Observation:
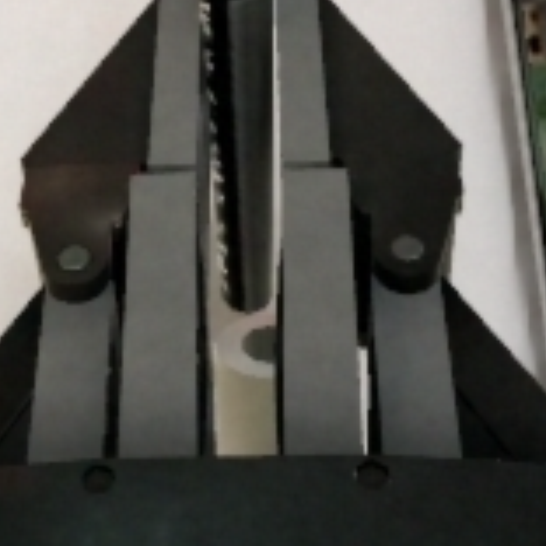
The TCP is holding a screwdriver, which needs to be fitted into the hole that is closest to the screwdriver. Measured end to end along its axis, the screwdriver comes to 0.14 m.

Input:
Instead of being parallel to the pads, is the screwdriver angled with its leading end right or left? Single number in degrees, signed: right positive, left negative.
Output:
-1

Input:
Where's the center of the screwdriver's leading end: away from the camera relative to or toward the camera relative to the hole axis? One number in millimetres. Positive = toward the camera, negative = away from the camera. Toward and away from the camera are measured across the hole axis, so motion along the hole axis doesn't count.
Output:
3

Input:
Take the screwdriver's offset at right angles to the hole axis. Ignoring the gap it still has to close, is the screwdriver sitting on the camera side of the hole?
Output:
Yes

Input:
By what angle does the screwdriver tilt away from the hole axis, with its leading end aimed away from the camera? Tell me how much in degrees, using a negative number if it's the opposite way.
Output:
18

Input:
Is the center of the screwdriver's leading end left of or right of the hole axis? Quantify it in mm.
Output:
left, 4 mm

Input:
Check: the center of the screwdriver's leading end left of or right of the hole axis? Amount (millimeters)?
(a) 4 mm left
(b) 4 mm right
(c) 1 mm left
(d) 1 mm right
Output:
a

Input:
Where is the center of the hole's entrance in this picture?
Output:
(270, 344)

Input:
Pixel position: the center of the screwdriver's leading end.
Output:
(246, 289)

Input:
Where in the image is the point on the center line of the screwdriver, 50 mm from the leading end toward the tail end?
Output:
(237, 74)

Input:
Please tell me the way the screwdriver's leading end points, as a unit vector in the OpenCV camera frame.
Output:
[0.06, 0.75, 0.66]

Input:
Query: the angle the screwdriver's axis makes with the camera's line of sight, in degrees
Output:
40°

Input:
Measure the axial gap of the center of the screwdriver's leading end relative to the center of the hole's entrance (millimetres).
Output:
13 mm

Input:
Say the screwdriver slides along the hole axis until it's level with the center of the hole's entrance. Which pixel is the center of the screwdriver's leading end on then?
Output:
(248, 353)

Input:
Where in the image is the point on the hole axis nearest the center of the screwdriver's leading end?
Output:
(269, 281)
